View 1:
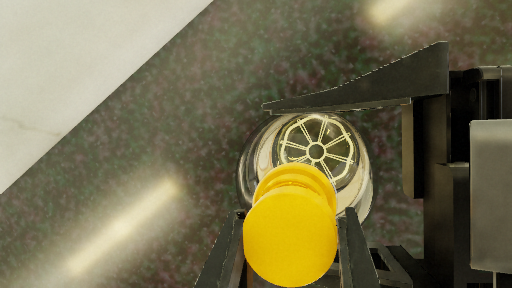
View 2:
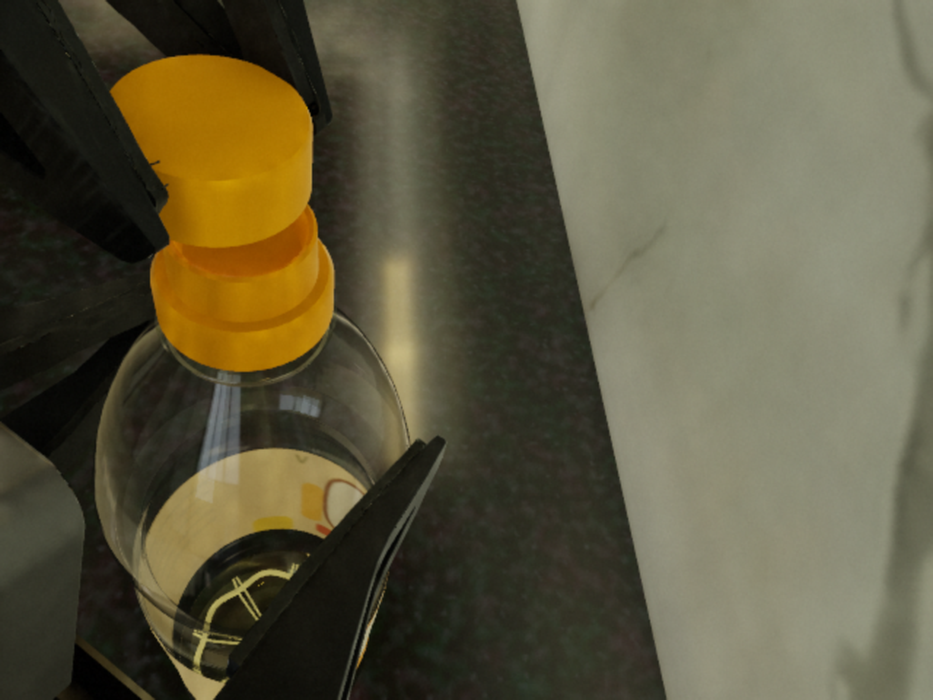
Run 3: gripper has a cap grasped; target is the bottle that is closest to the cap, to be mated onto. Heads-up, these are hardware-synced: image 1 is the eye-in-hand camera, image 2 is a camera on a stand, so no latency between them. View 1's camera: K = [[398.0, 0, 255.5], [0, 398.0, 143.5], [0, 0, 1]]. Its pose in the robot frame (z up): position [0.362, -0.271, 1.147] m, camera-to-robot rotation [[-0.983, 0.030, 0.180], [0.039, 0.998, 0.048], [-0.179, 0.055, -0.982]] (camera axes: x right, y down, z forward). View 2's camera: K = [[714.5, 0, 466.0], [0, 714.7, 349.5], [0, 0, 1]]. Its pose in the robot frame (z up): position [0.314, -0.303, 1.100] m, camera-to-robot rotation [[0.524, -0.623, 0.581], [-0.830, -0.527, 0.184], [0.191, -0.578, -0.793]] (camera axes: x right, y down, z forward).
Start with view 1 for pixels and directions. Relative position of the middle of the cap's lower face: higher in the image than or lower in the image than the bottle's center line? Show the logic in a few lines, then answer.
Leading end at (291, 230), bottle at (290, 214)
Gap along the axis ≈ 8.1 mm
Pushed straight on, it lands at (293, 223)
Its miss has a component of 9.4 px down in the image
Scale that way ≈ 2.86 px/mm
Offset = 9.4 / 2.86 = 3.3 mm
So: lower
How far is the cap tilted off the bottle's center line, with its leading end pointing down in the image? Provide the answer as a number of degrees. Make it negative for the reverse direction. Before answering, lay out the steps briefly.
Leading end at (291, 230)
10 mm back along its center line: (288, 238)
If it were straight, that would be at (288, 238)
The difference has a component of 0.6 px up in the image
At about 3.27 px/mm, that's 0.6 / 3.27 = 0.2 mm
Its rear end leans asin(0.2 / 10) = 1° that way, so its leading end points down in the image
So: 1
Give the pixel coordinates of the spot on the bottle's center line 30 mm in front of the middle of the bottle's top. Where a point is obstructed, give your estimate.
(280, 239)
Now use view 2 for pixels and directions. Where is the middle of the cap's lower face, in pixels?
(216, 179)
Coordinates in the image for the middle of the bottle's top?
(240, 223)
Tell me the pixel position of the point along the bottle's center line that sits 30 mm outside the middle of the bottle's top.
(227, 60)
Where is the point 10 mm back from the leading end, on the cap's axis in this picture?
(211, 127)
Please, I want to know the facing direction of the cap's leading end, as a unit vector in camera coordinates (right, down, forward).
[-0.20, 0.57, 0.80]
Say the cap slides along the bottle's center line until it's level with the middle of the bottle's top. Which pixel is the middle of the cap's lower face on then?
(220, 217)
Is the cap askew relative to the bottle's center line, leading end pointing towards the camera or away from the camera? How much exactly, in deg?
1° away
